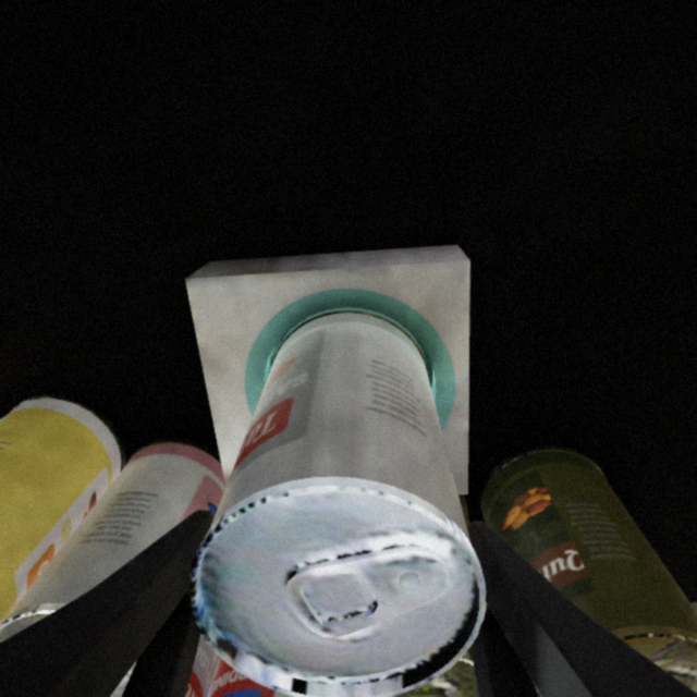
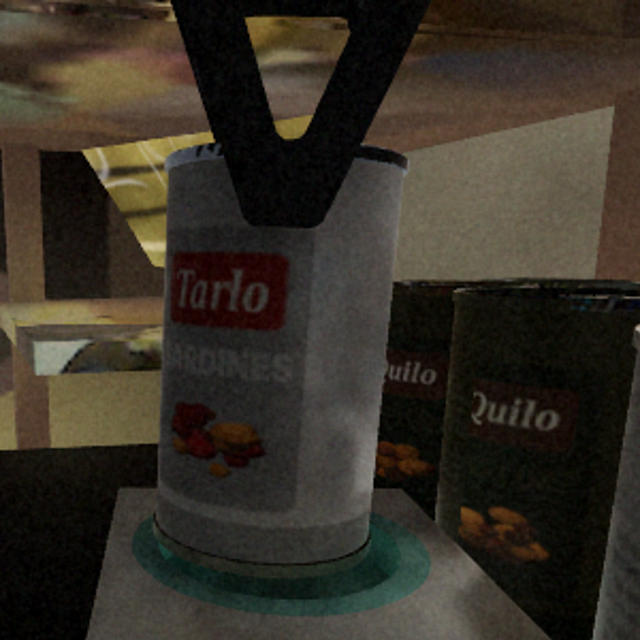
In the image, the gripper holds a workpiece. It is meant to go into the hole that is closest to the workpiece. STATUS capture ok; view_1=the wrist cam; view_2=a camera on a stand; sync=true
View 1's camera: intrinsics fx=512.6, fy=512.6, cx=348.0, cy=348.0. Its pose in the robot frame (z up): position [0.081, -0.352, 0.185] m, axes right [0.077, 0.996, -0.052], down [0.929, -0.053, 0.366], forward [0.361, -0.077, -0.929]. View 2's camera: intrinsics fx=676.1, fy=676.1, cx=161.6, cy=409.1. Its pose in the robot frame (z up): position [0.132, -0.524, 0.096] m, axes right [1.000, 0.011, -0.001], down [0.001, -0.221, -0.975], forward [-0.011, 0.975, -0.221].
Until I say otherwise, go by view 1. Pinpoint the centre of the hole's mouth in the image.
x=349, y=390

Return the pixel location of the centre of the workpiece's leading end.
x=349, y=382

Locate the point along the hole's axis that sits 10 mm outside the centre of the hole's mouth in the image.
x=347, y=404

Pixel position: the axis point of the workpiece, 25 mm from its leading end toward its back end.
x=346, y=422

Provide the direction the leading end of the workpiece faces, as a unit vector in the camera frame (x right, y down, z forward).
[0.03, -0.40, 0.92]

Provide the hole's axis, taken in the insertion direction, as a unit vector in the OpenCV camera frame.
[0.05, -0.37, 0.93]

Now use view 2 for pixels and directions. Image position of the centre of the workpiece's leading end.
x=259, y=531

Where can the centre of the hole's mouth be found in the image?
x=276, y=541

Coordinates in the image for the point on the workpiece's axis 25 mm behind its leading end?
x=265, y=434

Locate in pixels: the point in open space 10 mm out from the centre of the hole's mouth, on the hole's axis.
x=277, y=503

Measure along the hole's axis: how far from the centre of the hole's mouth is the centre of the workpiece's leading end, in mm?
2 mm

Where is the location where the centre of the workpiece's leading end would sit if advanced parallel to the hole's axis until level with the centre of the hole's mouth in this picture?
x=258, y=540

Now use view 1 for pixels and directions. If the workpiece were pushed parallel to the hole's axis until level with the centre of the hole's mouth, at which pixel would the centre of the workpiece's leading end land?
x=349, y=379

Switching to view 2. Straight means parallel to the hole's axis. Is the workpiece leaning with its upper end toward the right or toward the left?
Its upper end is leaning toward the right.

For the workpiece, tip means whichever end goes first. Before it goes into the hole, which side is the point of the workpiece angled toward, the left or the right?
It's angled toward the left.

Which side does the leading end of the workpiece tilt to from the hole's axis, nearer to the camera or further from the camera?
nearer

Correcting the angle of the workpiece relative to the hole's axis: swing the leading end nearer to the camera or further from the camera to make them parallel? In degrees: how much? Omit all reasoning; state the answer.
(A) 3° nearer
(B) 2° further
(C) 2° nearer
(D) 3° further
B

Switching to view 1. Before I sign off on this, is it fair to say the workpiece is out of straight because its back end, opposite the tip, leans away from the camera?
Yes

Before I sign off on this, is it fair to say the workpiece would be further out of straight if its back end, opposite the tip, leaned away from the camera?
Yes

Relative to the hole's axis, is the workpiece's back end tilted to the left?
no
